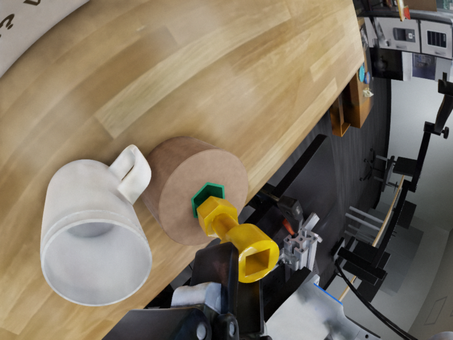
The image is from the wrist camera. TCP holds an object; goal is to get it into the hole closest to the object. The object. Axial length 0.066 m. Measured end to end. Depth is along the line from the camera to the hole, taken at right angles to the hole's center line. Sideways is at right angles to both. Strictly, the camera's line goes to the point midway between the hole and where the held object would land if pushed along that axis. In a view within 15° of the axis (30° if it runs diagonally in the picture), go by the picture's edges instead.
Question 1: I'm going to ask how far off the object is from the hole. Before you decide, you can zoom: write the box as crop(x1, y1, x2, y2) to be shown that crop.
crop(170, 140, 320, 290)
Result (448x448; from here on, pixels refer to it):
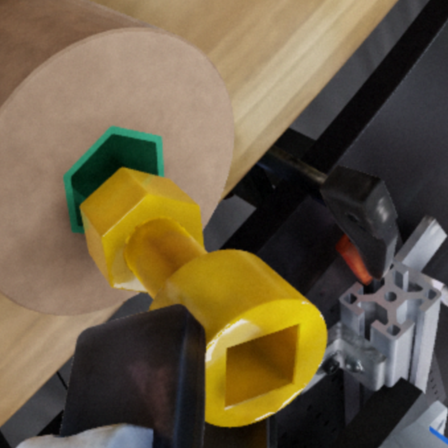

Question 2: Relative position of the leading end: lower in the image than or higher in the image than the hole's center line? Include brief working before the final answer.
Leading end at (129, 216), hole at (117, 184)
Gap along the axis ≈ 6.7 mm
Pushed straight in, it lands at (115, 204)
Its miss has a component of 17.6 px down in the image
Scale that way ≈ 3.77 px/mm
Offset = 17.6 / 3.77 = 4.7 mm
So: Lower

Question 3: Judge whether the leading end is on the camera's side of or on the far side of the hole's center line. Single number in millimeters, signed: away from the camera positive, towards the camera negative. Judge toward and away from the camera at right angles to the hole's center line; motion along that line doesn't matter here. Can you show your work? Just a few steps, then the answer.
Leading end at (129, 216), hole at (117, 184)
Gap along the axis ≈ 6.7 mm
Pushed straight in, it lands at (115, 204)
Its miss has a component of 10.9 px away from the camera
Scale that way ≈ 2.73 px/mm
Offset = 10.9 / 2.73 = 4.0 mm
So: 4.0

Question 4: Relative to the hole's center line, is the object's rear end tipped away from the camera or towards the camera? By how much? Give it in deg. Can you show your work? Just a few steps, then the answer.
If it were straight, the object would be seen about 46° from end-on
It's seen about 33° from end-on
Its rear end leans 46 - 33 = 13° towards the camera, so its leading end points away from the camera
So: 13° towards
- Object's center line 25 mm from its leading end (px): (167, 262)
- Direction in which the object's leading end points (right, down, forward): [-0.40, -0.25, 0.88]
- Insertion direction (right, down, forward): [-0.61, -0.31, 0.73]
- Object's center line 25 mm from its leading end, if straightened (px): (190, 264)
